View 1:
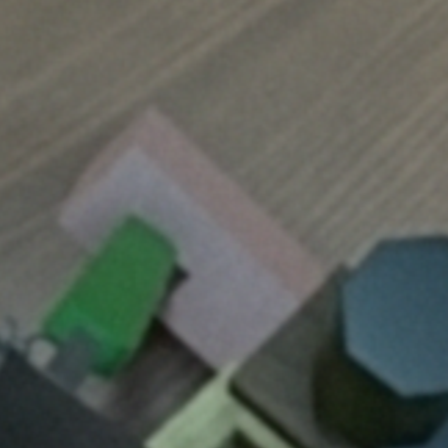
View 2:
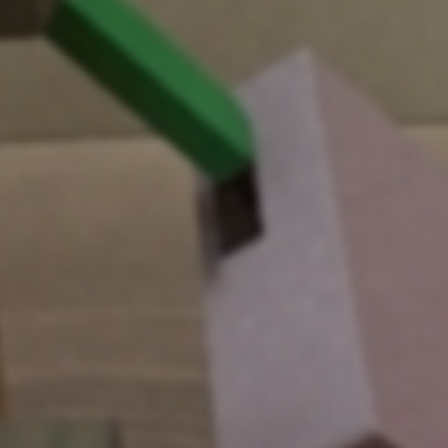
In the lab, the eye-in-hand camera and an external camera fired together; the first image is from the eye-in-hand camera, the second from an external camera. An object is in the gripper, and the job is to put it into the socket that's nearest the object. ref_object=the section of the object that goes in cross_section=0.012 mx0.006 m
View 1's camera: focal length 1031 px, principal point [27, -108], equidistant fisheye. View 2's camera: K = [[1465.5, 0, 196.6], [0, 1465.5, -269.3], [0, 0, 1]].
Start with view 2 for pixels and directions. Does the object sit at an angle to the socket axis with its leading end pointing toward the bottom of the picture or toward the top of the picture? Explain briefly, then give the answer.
Leading end at [237, 150]
30 mm back along its center line: [88, 20]
If it were straight, that would be at [88, 34]
The difference has a component of 11.9 px toward the top of the picture
At about 8.16 px/mm, that's 11.9 / 8.16 = 1.5 mm
Its tail end leans asin(1.5 / 30) = 3° that way, so its leading end points toward the bottom of the picture
Answer: Down
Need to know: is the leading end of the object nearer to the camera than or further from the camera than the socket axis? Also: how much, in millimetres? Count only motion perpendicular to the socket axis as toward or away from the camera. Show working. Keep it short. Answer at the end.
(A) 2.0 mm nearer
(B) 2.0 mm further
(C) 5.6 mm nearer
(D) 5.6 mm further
View 2: leading end at [237, 150], socket at [237, 206]
View 1: leading end at [146, 240], socket at [153, 265]
Let g be the gap along the axis, d the offset away from view 2's camera, and s the offset downward in view 2
s ≈ -5.8 mm
In view 2 it looks 4.1 mm out along the axis: 0.75 g + 0.66 d + 0.01 s = 4.1
In view 1 it looks -2.2 mm across the axis (right is positive): -1.0 d + 0.03 s = -2.2
Solving: g = 3.8 mm, d = 2.0 mm
Answer: B
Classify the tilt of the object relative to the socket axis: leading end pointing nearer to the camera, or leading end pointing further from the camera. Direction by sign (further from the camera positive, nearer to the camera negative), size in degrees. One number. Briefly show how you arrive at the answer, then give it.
If it were straight, the object would be seen about 50° from end-on
It's seen about 54° from end-on
Its tail end leans 54 - 50 = 4° further from the camera, so its leading end points nearer to the camera
Answer: -4
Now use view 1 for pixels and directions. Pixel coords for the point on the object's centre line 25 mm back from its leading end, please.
[126, 273]
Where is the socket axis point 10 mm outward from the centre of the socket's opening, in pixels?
[149, 281]
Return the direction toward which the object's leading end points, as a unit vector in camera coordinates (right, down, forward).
[0.24, 0.11, 0.96]
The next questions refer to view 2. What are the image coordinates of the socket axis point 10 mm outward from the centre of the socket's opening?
[189, 170]
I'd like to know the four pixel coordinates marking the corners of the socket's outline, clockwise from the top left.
[211, 177], [254, 152], [265, 236], [220, 261]
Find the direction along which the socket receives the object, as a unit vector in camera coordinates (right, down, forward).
[0.63, 0.61, 0.47]
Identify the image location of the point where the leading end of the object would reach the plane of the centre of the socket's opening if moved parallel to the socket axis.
[254, 163]
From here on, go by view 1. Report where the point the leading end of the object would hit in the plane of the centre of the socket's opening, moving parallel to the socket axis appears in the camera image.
[147, 235]
